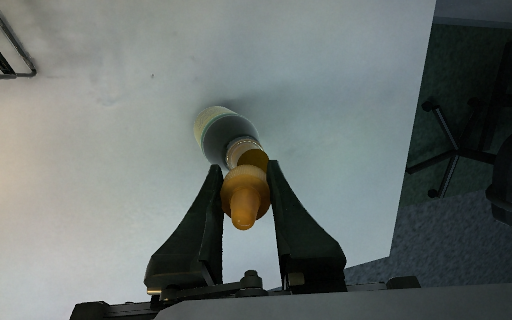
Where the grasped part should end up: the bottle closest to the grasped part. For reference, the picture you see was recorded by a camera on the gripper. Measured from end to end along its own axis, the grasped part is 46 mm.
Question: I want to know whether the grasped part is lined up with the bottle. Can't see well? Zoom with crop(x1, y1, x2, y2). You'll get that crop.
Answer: crop(180, 130, 320, 270)
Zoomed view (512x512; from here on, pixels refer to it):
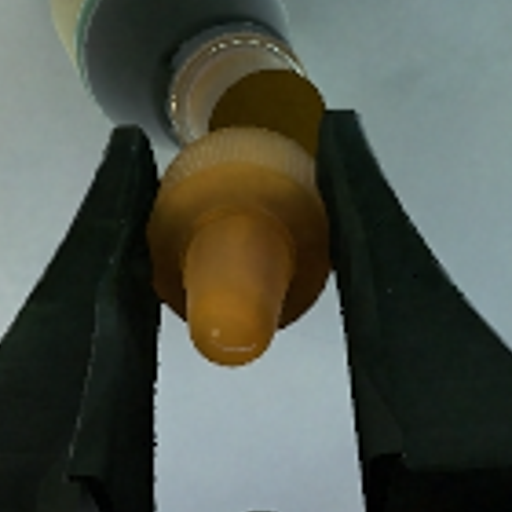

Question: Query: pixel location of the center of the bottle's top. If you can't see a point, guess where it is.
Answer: x=269, y=130

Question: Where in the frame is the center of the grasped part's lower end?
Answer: x=243, y=209

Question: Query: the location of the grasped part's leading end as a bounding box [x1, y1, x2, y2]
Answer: [155, 125, 331, 290]

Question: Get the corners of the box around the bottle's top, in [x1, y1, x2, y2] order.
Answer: [206, 68, 329, 190]

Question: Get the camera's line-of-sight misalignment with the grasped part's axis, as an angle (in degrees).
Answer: 21

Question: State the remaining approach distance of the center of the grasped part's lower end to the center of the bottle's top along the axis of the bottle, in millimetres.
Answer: 20 mm

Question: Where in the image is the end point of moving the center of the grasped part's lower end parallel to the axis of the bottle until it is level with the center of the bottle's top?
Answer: x=214, y=170

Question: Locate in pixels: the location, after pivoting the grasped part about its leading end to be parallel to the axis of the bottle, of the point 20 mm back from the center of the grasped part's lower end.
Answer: x=280, y=259

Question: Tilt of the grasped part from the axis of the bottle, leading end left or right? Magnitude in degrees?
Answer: 19 degrees right

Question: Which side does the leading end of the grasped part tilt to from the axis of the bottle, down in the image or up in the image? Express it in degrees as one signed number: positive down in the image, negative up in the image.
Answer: 3

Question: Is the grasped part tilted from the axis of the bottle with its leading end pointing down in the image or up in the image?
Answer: Down

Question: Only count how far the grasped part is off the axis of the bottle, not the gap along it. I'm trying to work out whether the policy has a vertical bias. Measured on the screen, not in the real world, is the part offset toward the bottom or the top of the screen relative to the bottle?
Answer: Bottom

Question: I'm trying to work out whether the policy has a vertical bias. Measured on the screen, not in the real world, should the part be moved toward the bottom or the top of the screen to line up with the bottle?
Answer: Top

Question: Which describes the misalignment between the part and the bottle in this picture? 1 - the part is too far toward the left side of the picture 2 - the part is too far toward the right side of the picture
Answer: 1

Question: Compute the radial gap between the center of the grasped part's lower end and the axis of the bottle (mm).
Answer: 13
